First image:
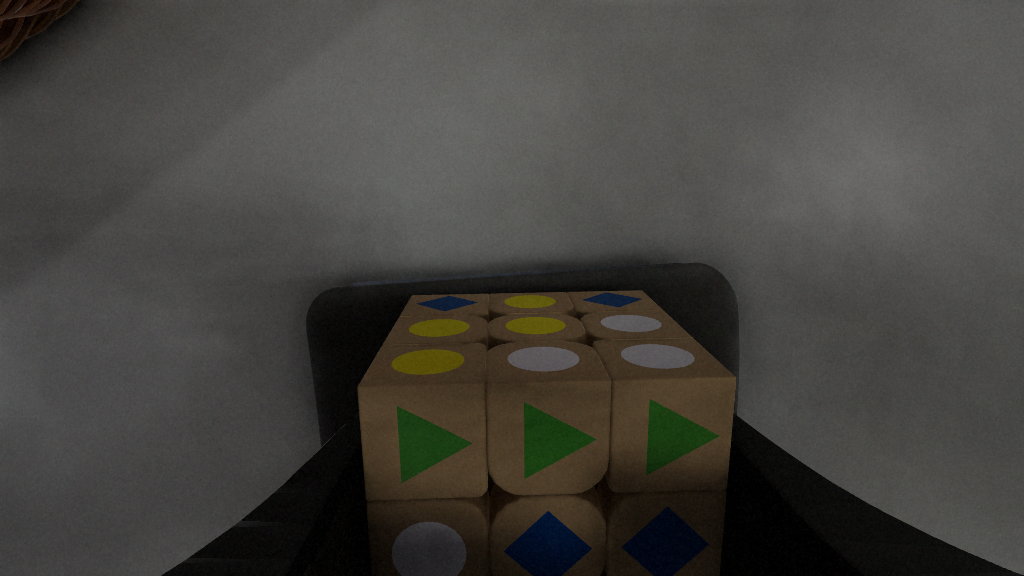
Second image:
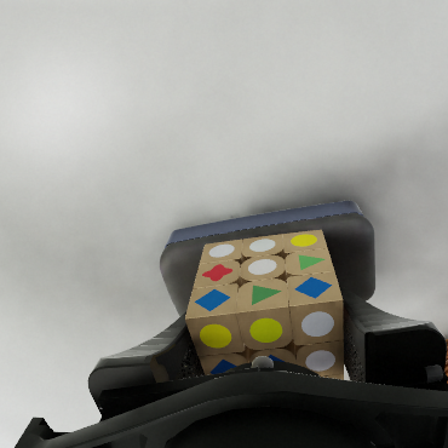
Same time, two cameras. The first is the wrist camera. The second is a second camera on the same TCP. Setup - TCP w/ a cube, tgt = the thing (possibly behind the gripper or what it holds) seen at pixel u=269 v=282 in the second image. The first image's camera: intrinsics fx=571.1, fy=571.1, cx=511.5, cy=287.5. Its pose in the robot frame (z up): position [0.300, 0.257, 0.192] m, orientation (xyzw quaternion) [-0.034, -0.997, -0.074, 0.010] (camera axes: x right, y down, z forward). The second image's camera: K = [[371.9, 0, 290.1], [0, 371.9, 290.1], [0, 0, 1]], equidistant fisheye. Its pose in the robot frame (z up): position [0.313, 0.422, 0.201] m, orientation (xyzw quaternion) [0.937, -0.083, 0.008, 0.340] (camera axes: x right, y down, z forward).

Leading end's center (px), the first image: (528, 400)
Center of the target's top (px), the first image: (528, 383)
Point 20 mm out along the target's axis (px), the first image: (533, 411)
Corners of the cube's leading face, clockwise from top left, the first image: (410, 294), (642, 289), (634, 495), (422, 502)
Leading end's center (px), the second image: (270, 285)
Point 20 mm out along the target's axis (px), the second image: (271, 308)
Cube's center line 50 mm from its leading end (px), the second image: (271, 355)
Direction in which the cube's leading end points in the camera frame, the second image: [-0.05, -0.57, 0.82]
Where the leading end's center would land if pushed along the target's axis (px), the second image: (270, 278)
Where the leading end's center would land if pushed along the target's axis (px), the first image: (527, 392)

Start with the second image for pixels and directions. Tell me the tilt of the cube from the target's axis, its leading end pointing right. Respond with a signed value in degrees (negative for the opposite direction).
1.0

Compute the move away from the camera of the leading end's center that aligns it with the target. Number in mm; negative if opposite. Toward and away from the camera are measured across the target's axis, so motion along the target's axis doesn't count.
3

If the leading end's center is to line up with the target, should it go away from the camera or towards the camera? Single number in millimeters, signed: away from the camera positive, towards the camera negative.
3

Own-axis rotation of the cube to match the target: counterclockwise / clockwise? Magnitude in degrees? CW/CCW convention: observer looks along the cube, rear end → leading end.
Counterclockwise, 3.0°

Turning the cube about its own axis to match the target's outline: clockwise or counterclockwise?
Counterclockwise

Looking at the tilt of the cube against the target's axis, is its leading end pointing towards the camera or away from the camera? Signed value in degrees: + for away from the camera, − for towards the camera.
4.8

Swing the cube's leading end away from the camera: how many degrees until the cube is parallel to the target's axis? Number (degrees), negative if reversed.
-4.8
